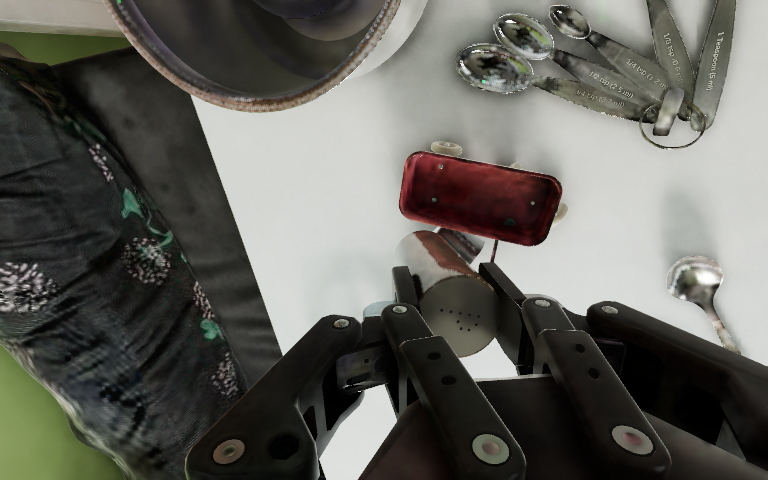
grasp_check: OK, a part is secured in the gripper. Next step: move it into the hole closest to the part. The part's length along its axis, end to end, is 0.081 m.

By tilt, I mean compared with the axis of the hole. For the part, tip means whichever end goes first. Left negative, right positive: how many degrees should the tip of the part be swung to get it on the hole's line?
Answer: 16°
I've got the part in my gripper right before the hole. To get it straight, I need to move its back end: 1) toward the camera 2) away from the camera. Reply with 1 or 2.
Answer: 2
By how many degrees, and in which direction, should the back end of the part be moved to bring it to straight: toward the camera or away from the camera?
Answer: 16°, away from the camera
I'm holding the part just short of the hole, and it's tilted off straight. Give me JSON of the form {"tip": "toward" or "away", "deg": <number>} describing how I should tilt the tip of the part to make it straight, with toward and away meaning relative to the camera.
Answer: {"tip": "toward", "deg": 16}
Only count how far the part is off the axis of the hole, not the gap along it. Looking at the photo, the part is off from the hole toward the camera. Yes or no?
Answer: No
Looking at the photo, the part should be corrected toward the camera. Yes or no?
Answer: Yes
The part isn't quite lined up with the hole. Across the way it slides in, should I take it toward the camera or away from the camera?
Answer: toward
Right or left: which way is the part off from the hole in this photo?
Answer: It's off to the left.
